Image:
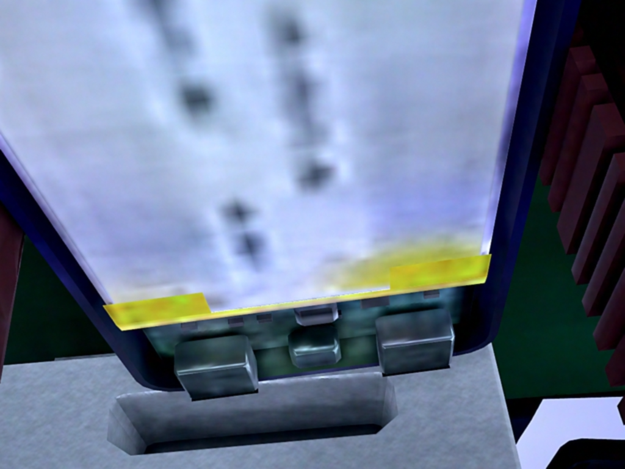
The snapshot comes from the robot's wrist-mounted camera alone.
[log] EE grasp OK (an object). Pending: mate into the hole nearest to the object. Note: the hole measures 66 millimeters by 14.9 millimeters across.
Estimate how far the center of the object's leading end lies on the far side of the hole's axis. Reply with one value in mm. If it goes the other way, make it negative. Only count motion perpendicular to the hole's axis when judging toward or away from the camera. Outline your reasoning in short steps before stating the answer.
Leading end at (317, 356), hole at (252, 412)
Gap along the axis ≈ 33.5 mm
Pushed straight in, it lands at (321, 419)
Its miss has a component of 19.0 px nearer to the camera
Scale that way ≈ 4.22 px/mm
Offset = 19.0 / 4.22 = 4.5 mm
Answer: -4.5
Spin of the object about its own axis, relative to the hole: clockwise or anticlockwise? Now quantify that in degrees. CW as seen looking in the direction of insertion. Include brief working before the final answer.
Across its leading end, its midline runs from (164, 376) to (471, 336)
Matched to the hole, that would run from (164, 373) to (472, 338)
So it's rolled about 1° anticlockwise
Answer: Anticlockwise, 1°
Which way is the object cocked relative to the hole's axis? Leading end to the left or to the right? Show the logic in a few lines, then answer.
Leading end at (317, 356)
50 mm back along its center line: (283, 197)
If it were straight, that would be at (307, 195)
The difference has a component of 24.2 px to the left
At about 7.53 px/mm, that's 24.2 / 7.53 = 3.2 mm
Its tail end leans asin(3.2 / 50) = 4° that way, so its leading end points to the right
Answer: Right
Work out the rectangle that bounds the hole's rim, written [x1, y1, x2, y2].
[107, 372, 398, 453]
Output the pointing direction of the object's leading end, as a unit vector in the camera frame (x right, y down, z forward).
[0.10, 0.56, 0.82]
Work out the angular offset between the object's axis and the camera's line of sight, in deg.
25°
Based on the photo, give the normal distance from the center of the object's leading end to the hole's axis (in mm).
15.7 mm
